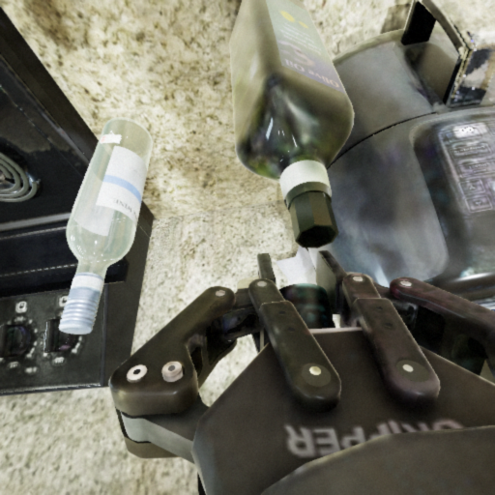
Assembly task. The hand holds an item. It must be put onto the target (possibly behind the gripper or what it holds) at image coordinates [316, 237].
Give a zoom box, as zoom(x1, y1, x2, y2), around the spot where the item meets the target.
zoom(200, 190, 370, 360)
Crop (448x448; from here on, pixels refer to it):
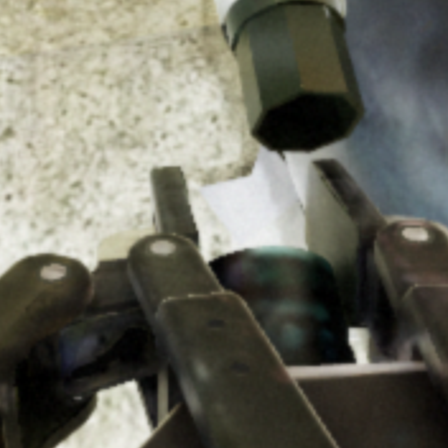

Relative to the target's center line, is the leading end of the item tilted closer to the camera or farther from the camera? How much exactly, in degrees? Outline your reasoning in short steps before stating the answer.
If it were straight, the item would be seen about 69° from end-on
It's seen about 61° from end-on
Its back end leans 69 - 61 = 8° closer to the camera, so its leading end points farther from the camera
=> farther, 8°

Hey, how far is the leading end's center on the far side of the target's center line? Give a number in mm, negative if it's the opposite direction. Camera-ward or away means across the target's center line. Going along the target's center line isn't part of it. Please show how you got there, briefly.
Leading end at [259, 286], target at [306, 123]
Gap along the axis ≈ 34.7 mm
Pushed straight on, it lands at [236, 146]
Its miss has a component of 9.3 px farther from the camera
Scale that way ≈ 2.32 px/mm
Offset = 9.3 / 2.32 = 4.0 mm
=> 4.0
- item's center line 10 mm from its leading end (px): [267, 329]
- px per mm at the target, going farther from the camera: 2.4
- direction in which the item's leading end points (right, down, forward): [-0.04, -0.76, 0.65]
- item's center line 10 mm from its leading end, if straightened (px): [267, 332]
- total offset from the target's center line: 17.0 mm
